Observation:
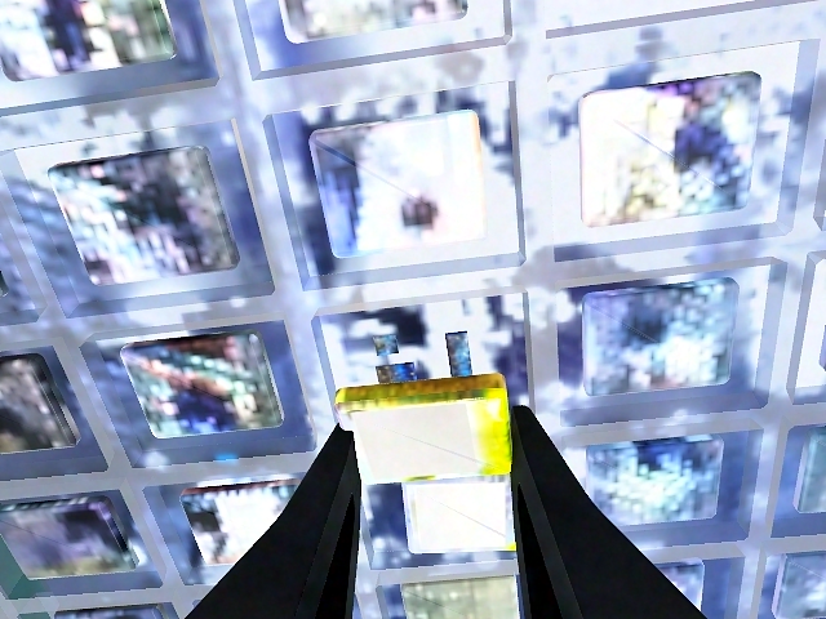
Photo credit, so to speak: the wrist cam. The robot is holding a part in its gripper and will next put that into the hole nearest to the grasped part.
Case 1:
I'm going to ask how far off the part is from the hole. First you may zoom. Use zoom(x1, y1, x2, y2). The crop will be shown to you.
zoom(190, 160, 560, 530)
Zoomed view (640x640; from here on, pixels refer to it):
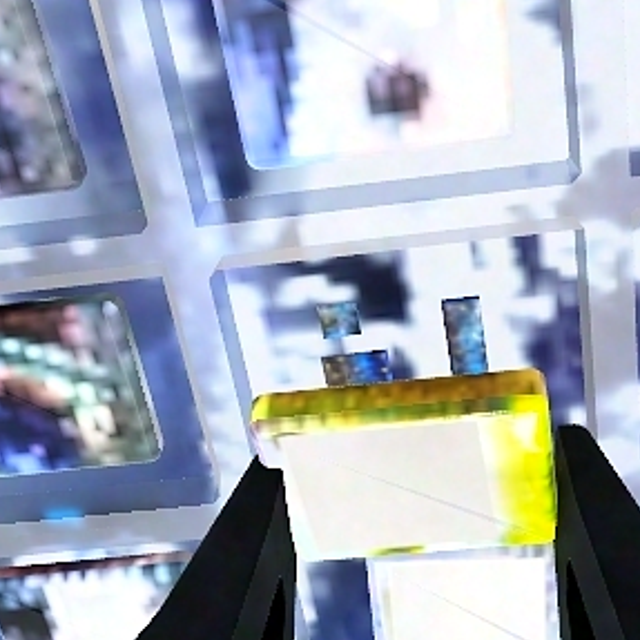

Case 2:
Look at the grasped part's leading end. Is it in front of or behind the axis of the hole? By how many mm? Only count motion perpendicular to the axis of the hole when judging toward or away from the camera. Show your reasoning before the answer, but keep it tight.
Leading end at [411, 452], hole at [411, 373]
Gap along the axis ≈ 16.5 mm
Pushed straight in, it lands at [411, 372]
Its miss has a component of 1.3 px toward the viewer
Scale that way ≈ 6.43 px/mm
Offset = 1.3 / 6.43 = 0.2 mm
=> in front, 0.2 mm

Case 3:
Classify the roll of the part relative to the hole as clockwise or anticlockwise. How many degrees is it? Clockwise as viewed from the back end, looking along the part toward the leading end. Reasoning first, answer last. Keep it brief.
Across its leading end, its midline runs from [276, 464] to [551, 439]
Matched to the hole, that would run from [275, 462] to [551, 441]
So it's rolled about 1° anticlockwise
=> anticlockwise, 1°

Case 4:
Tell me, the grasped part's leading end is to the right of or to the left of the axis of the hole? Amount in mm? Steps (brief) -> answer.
Leading end at [411, 452], hole at [411, 373]
Gap along the axis ≈ 16.5 mm
Pushed straight in, it lands at [411, 372]
Its miss has a component of 0.4 px to the left
Scale that way ≈ 7.75 px/mm
Offset = 0.4 / 7.75 = 0.1 mm
=> left, 0.1 mm

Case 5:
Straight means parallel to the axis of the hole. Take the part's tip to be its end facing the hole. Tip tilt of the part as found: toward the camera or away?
As found, the tip is tilted 13° toward the camera.

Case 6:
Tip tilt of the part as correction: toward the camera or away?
As correction, the tip should be tilted 13° away from the camera.

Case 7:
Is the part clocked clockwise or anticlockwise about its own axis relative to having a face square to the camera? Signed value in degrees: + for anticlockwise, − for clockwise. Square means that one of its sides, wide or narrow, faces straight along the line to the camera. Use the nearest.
8

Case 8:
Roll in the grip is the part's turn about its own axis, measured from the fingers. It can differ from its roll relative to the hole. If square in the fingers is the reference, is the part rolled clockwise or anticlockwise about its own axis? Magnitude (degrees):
anticlockwise, 7°

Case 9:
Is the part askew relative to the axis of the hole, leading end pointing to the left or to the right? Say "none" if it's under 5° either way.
none

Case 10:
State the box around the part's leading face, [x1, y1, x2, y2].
[249, 361, 558, 529]

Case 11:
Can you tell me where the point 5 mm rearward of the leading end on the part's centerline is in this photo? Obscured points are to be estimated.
[411, 487]

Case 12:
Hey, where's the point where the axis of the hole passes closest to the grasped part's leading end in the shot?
[412, 453]
